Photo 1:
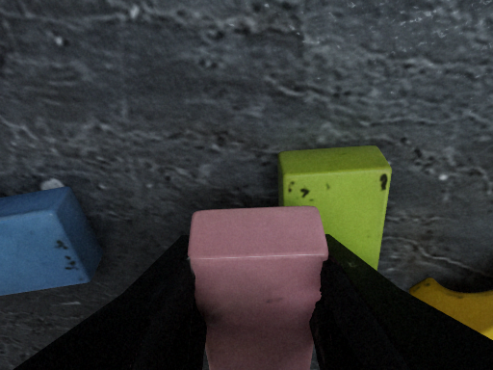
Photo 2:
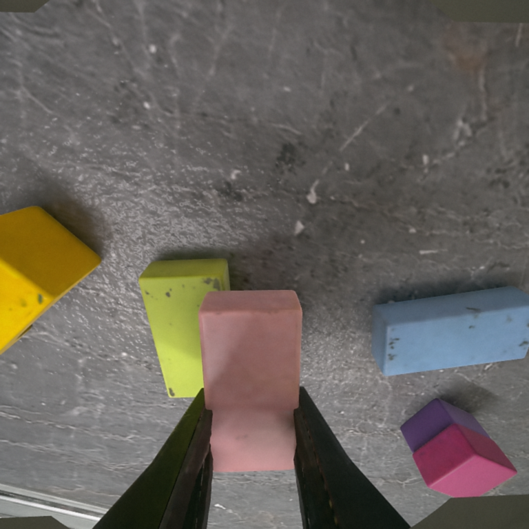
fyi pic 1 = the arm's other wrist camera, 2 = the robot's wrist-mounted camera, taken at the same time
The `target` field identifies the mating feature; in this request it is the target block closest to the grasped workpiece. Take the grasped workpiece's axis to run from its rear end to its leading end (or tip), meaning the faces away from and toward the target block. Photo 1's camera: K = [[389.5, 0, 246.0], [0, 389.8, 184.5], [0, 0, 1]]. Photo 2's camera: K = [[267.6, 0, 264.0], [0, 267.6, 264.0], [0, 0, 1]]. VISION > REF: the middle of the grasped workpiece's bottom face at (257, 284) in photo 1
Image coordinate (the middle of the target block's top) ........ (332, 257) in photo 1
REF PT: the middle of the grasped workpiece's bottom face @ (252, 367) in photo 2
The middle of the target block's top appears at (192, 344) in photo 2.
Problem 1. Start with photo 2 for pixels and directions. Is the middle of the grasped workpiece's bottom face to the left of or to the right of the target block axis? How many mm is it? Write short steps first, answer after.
Leading end at (252, 367), target block at (192, 344)
Gap along the axis ≈ 11.1 mm
Pushed straight on, it lands at (252, 345)
Its miss has a component of 60.1 px to the right
Scale that way ≈ 2.54 px/mm
Offset = 60.1 / 2.54 = 23.7 mm
Final answer: 23.7 mm right
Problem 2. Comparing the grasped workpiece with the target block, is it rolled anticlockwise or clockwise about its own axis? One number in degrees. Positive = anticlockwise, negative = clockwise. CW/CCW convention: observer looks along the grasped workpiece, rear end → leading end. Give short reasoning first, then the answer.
Across its leading end, its midline runs from (211, 368) to (293, 366)
Matched to the target block, that would run from (211, 369) to (293, 365)
So it's rolled about 2° clockwise
Final answer: -2
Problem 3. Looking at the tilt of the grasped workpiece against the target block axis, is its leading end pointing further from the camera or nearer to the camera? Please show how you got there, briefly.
Leading end at (252, 367)
10 mm back along its center line: (252, 387)
If it were straight, that would be at (252, 391)
The difference has a component of 3.2 px nearer to the camera
At about 2.21 px/mm, that's 3.2 / 2.21 = 1.4 mm
Its rear end leans asin(1.4 / 10) = 8° that way, so its leading end points further from the camera
Final answer: Further
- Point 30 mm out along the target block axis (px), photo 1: (358, 341)
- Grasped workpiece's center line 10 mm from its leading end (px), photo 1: (258, 315)
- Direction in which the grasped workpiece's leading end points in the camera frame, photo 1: [-0.03, -0.64, 0.77]
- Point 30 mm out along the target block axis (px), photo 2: (170, 416)
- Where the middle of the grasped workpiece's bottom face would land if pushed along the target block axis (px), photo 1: (255, 257)
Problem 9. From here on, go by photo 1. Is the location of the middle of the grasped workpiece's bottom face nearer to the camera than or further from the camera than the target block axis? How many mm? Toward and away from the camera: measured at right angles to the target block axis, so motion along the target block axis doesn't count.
5.0 mm nearer
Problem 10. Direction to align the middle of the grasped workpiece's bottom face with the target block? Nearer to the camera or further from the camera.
Further
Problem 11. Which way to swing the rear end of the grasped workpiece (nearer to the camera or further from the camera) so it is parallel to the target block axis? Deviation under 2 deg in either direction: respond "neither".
Nearer
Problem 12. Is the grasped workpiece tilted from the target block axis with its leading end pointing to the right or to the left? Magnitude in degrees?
1 deg right
